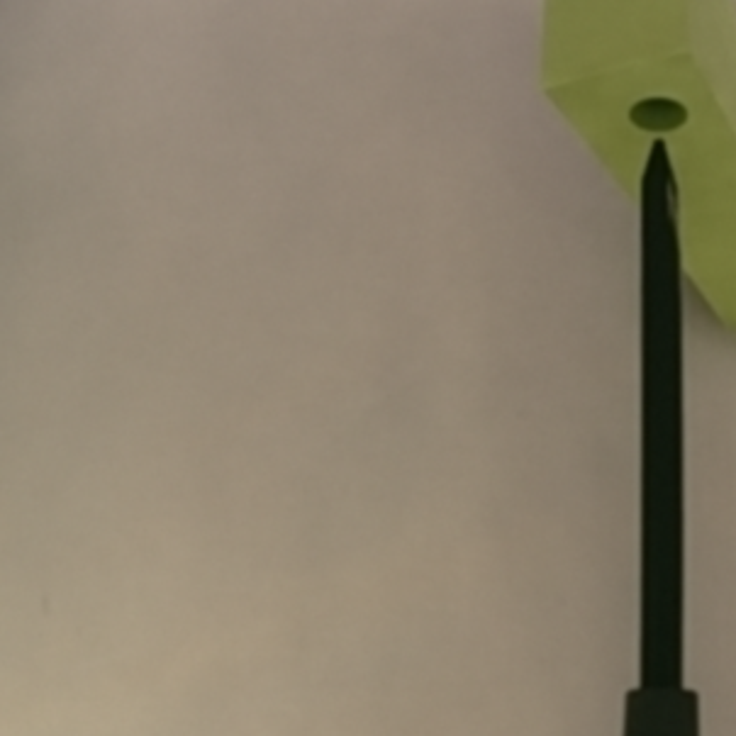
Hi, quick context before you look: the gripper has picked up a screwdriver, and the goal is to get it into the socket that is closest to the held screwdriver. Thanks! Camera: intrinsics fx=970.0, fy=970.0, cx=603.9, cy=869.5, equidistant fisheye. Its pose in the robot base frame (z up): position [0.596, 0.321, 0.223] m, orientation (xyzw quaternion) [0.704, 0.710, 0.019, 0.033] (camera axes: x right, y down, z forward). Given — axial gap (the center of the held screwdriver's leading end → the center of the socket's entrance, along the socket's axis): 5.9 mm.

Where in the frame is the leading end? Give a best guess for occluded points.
[659, 141]
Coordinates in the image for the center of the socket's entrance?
[658, 115]
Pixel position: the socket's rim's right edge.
[688, 115]
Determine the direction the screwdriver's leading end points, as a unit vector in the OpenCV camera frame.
[0.01, -0.99, -0.12]
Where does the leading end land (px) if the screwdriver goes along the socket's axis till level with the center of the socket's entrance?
[658, 105]
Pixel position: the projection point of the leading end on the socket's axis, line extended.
[659, 150]
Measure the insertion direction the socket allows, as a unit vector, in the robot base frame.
[-1.00, 0.00, 0.00]
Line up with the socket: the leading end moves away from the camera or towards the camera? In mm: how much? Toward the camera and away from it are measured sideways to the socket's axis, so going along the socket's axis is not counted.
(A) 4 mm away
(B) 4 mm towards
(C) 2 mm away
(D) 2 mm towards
C
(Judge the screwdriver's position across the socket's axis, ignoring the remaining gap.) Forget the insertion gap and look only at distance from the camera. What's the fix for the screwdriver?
Move it away from the camera.
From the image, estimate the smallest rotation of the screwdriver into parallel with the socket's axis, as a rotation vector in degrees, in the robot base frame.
[0, -3, 0]
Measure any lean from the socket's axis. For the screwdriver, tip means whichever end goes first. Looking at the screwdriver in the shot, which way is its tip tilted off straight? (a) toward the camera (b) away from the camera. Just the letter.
a
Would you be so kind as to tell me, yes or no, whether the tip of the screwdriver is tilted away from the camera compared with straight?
No
